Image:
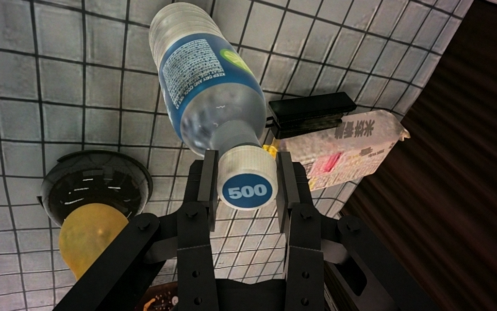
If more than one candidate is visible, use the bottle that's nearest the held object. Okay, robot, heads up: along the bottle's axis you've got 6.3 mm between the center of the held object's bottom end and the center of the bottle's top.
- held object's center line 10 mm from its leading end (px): [247, 181]
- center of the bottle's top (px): [243, 160]
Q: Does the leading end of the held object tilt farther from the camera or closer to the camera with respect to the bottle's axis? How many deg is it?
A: 7° farther
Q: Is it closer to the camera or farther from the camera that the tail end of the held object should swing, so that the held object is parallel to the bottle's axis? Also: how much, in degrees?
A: 7° farther
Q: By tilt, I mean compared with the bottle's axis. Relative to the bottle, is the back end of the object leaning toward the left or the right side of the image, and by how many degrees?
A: Toward the left side, 17 degrees
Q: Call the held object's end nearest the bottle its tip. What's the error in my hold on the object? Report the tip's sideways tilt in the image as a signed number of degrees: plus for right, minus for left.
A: 17°
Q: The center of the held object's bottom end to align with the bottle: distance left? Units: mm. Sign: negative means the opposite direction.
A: 0.2
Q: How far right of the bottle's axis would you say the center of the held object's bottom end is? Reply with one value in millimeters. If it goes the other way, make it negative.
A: 0.2
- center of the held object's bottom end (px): [247, 168]
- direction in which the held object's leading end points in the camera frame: [-0.01, -0.65, 0.76]
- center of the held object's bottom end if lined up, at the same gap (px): [246, 168]
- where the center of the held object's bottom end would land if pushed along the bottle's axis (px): [243, 160]
